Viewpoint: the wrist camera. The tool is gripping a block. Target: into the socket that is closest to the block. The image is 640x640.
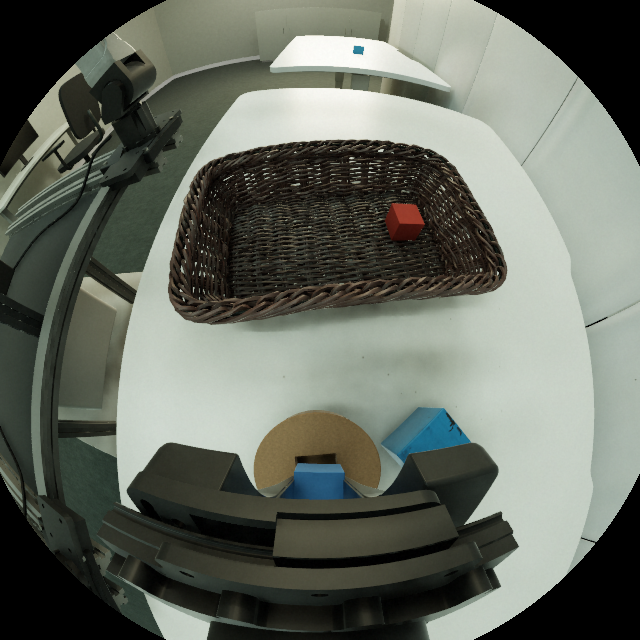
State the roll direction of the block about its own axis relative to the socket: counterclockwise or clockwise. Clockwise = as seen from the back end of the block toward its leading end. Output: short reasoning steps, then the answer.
Across its leading end, its midline runs from (297, 482) to (339, 483)
Matched to the socket, that would run from (297, 484) to (339, 481)
So it's rolled about 7° clockwise
Answer: Clockwise
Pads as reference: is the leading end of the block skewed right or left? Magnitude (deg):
0°
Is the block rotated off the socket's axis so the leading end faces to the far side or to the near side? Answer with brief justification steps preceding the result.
If it were straight, the block would be seen about 20° from end-on
It's seen about 15° from end-on
Its back end leans 20 - 15 = 5° to the near side, so its leading end points to the far side
Answer: Far side
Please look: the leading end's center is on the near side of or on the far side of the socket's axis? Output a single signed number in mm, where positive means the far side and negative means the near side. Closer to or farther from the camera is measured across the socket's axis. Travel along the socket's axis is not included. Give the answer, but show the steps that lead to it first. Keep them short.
Leading end at (318, 483), socket at (317, 474)
Gap along the axis ≈ 12.7 mm
Pushed straight in, it lands at (318, 477)
Its miss has a component of 3.8 px to the far side
Scale that way ≈ 1.21 px/mm
Offset = 3.8 / 1.21 = 3.1 mm
Answer: 3.1
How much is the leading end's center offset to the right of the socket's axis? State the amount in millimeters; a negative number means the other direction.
0.5
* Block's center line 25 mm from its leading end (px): (318, 493)
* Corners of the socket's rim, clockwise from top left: (294, 456), (336, 452), (339, 489), (298, 493)
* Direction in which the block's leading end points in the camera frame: [-0.02, 0.39, 0.92]
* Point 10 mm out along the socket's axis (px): (317, 478)
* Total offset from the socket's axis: 3.2 mm
